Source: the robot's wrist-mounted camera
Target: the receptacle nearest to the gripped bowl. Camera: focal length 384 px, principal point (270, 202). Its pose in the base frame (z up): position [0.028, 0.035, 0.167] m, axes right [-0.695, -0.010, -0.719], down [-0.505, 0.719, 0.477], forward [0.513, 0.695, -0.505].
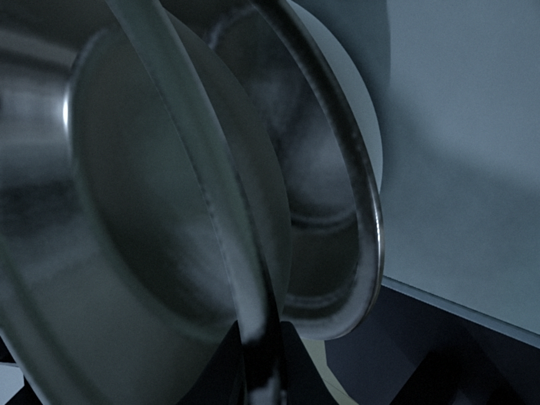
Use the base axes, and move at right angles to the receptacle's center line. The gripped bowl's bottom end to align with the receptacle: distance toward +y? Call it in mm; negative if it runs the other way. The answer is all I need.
14.6

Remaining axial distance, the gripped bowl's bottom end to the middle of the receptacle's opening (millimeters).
35.3 mm

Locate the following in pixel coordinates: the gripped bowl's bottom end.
(164, 194)

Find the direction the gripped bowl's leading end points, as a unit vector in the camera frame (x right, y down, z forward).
[0.61, -0.31, 0.73]

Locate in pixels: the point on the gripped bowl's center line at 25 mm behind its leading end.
(121, 210)

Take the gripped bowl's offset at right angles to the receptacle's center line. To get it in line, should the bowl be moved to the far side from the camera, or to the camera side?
To the far side from the camera, 23.6 mm.

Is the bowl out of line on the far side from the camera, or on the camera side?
On the camera side, 23.6 mm.

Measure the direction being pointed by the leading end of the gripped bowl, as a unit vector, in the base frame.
[0.10, 0.28, -0.95]

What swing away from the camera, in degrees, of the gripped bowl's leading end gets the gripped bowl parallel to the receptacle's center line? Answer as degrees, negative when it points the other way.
-16

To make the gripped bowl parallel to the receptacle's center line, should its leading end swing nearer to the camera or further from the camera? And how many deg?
nearer, 16°

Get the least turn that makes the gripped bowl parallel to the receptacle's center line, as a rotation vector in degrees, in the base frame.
[-16, 6, 0]

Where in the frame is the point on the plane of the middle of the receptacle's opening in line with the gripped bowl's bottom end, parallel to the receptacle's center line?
(218, 165)

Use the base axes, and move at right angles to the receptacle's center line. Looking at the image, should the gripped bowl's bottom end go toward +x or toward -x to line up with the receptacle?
+x

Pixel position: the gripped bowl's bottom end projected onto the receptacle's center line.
(151, 197)

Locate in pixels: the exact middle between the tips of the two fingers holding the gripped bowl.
(263, 337)

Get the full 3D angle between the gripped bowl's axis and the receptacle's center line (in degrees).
17°
